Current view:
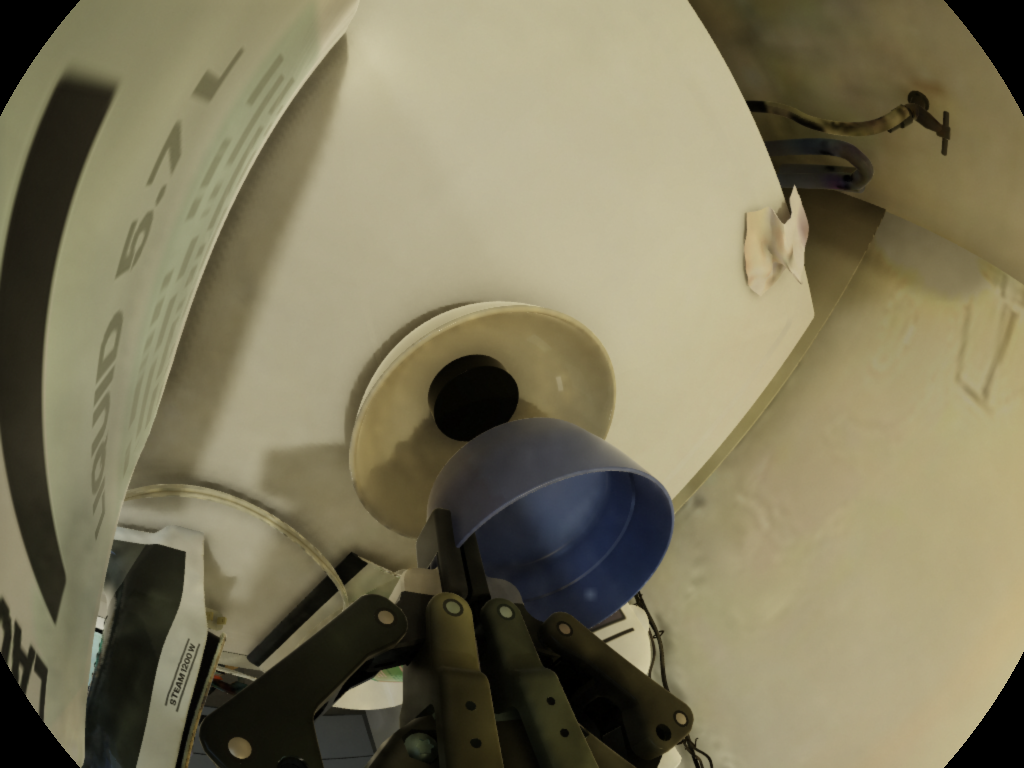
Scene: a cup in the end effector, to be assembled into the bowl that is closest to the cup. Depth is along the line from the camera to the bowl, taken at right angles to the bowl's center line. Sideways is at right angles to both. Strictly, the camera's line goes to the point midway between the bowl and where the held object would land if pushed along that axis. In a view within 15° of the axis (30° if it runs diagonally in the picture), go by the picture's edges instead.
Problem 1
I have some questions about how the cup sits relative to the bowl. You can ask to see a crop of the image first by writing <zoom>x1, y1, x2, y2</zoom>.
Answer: <zoom>260, 190, 820, 750</zoom>
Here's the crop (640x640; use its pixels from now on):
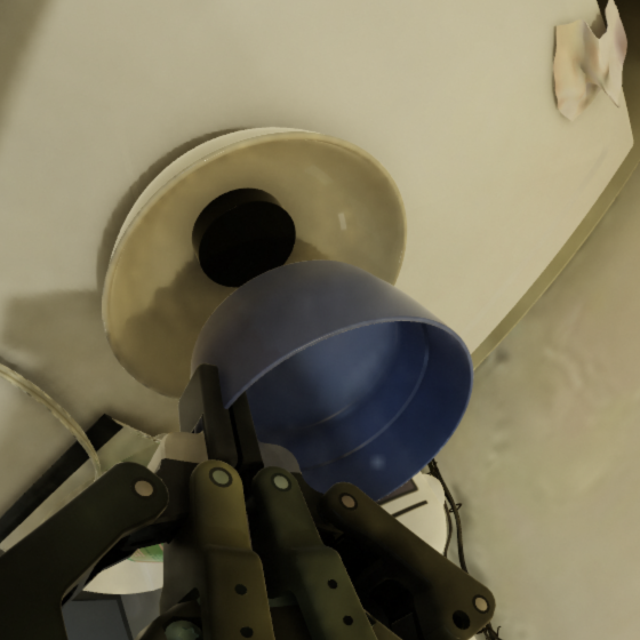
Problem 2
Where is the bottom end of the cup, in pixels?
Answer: (299, 355)
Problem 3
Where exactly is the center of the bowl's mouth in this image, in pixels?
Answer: (270, 294)
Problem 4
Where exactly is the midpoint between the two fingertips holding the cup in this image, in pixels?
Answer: (208, 386)
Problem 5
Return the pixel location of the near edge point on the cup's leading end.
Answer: (251, 276)
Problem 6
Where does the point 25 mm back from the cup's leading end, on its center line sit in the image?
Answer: (322, 393)
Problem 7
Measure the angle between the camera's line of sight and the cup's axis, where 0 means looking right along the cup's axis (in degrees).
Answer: 43
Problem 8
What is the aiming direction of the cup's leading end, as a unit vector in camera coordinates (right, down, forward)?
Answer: [-0.33, -0.35, 0.88]
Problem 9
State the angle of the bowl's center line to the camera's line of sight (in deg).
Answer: 47
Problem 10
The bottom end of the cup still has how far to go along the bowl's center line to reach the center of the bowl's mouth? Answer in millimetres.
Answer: 18 mm
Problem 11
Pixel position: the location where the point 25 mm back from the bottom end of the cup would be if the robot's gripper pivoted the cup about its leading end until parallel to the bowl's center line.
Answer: (326, 399)
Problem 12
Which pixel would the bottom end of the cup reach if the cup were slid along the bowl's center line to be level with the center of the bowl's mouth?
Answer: (283, 328)
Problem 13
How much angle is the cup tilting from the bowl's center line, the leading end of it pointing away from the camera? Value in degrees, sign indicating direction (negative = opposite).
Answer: 12
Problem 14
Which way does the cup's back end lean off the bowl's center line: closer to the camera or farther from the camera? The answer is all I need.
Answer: Closer
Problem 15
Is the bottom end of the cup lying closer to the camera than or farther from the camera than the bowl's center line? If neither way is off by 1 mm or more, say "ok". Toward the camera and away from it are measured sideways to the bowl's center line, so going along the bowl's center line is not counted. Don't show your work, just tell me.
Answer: Farther
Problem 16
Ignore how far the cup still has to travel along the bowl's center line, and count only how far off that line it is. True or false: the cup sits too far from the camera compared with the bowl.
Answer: True
